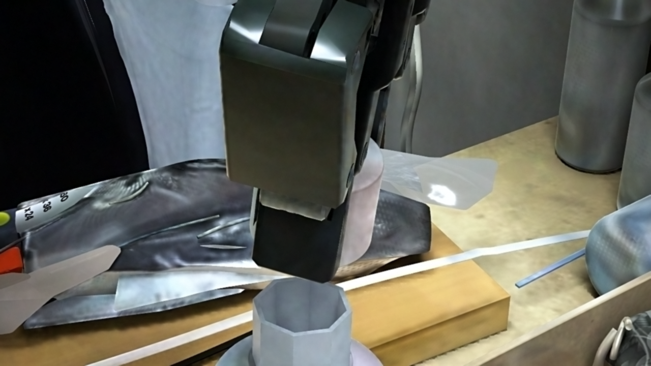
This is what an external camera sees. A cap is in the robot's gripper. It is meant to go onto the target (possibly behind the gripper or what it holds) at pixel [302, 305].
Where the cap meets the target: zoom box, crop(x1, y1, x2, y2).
crop(200, 146, 420, 366)
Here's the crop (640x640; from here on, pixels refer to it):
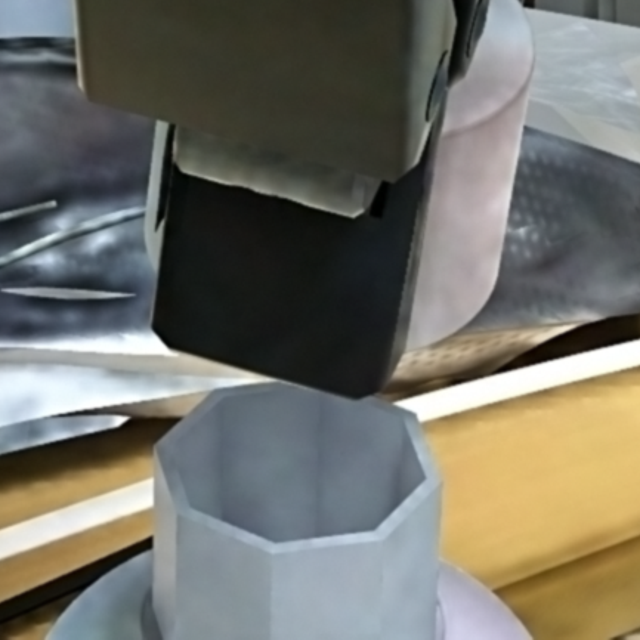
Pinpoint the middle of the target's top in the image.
(297, 462)
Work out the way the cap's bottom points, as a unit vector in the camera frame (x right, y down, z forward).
[-0.12, 0.79, 0.60]
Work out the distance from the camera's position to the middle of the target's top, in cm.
49.1 cm
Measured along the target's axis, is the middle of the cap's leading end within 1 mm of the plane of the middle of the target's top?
no
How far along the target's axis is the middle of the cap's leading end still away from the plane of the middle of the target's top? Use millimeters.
23.1 mm
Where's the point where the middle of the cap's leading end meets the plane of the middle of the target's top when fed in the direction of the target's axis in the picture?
(315, 447)
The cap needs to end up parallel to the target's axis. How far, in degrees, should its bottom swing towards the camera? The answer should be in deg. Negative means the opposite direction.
3
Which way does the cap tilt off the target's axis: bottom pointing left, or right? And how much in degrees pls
5° left
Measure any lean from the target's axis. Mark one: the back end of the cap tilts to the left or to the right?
right
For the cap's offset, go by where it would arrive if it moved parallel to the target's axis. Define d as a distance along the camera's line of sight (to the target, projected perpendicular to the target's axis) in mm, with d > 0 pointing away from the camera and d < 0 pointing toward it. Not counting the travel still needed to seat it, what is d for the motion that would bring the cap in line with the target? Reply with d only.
-2.4
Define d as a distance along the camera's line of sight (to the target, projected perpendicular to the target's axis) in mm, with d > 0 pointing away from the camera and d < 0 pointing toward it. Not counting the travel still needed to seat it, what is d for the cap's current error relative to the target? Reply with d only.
2.4
